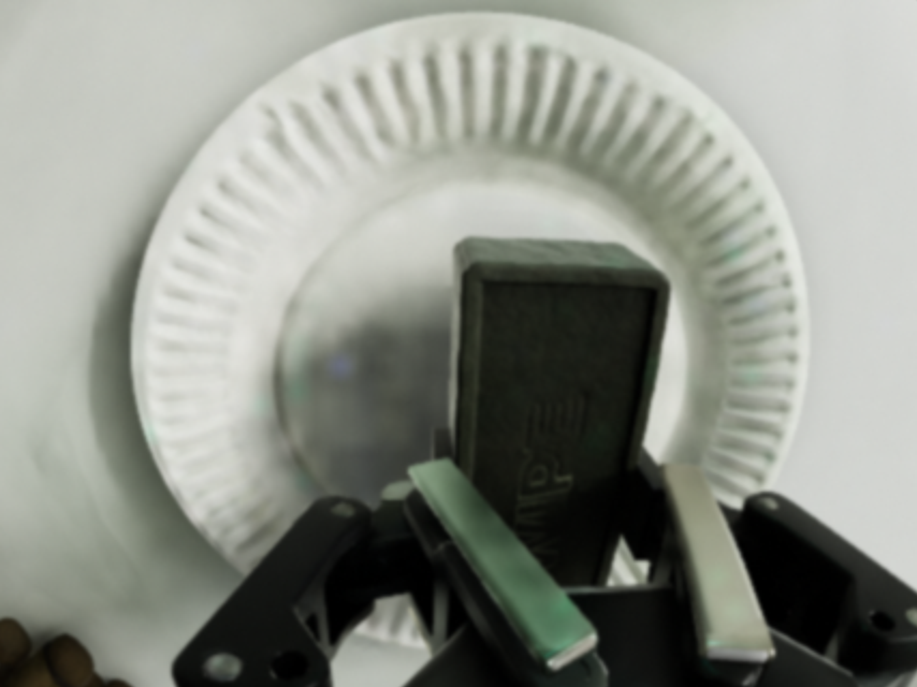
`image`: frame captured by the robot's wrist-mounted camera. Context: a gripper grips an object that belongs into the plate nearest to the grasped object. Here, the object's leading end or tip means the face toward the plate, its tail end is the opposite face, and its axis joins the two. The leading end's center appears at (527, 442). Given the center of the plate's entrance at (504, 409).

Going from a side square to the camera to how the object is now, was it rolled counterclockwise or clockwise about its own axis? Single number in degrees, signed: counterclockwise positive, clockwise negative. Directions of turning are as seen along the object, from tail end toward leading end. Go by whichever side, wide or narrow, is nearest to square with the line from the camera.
-19.8
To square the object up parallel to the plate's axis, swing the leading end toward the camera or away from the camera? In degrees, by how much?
0.0°
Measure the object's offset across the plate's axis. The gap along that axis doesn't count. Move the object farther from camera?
No
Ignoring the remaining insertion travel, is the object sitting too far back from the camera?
Yes.
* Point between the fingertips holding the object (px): (529, 456)
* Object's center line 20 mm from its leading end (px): (537, 479)
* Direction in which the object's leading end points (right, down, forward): [0.04, -0.45, 0.89]
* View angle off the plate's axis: 29.2°
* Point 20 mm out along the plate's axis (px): (513, 443)
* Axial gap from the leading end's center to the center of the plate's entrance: 6 mm
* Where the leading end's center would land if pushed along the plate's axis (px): (524, 431)
